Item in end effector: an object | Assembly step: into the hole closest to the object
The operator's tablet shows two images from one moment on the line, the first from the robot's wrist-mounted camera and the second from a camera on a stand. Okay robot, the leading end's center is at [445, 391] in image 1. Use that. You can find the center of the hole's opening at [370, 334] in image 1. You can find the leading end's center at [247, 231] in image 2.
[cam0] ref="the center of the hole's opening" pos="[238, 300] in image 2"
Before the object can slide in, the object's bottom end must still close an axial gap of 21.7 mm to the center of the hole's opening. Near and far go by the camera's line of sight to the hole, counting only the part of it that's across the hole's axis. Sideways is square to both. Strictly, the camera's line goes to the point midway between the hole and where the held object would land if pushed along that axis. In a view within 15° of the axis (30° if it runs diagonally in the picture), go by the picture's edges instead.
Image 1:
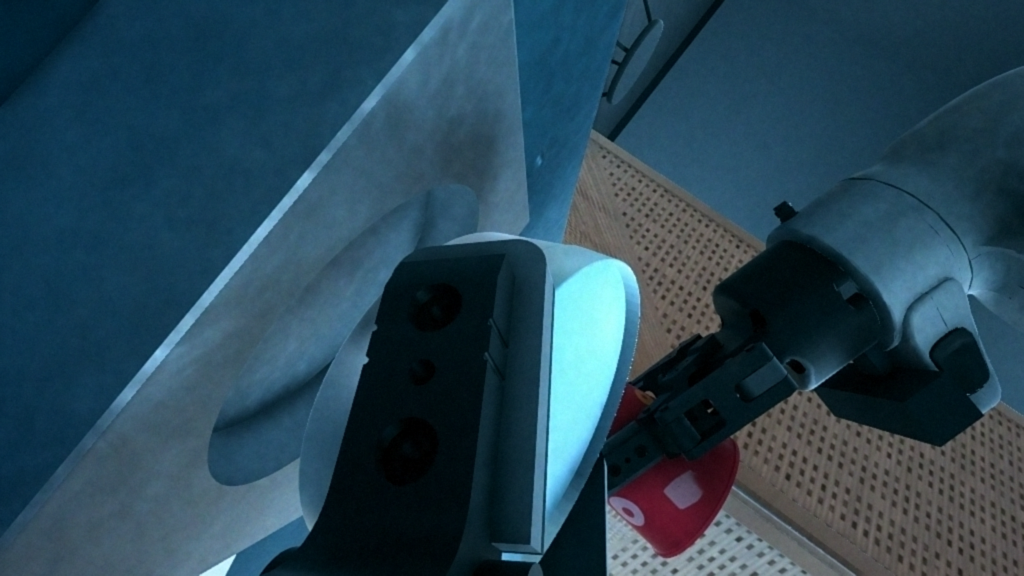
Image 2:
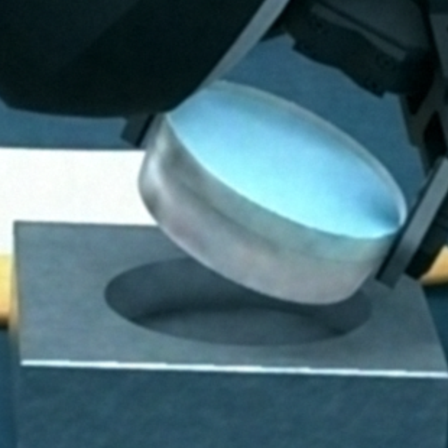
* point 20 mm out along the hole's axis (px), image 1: [439, 388]
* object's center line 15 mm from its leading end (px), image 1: [500, 423]
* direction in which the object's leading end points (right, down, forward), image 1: [-0.81, -0.34, 0.48]
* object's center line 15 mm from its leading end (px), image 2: [269, 190]
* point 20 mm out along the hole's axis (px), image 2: [242, 235]
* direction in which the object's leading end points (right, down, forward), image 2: [-0.44, 0.79, 0.43]
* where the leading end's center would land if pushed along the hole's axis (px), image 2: [243, 300]
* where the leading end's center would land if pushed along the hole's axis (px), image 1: [370, 331]

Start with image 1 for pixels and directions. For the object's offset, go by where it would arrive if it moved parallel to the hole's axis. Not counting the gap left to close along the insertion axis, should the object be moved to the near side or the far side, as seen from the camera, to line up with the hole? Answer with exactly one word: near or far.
far

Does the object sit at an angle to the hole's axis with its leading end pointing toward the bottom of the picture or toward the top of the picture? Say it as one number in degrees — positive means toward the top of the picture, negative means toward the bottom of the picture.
-6

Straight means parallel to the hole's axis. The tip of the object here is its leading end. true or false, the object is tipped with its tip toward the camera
false

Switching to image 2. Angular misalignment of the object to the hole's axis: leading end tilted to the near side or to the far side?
far side

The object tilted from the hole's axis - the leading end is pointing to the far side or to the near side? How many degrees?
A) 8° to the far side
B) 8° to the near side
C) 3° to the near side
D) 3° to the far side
A
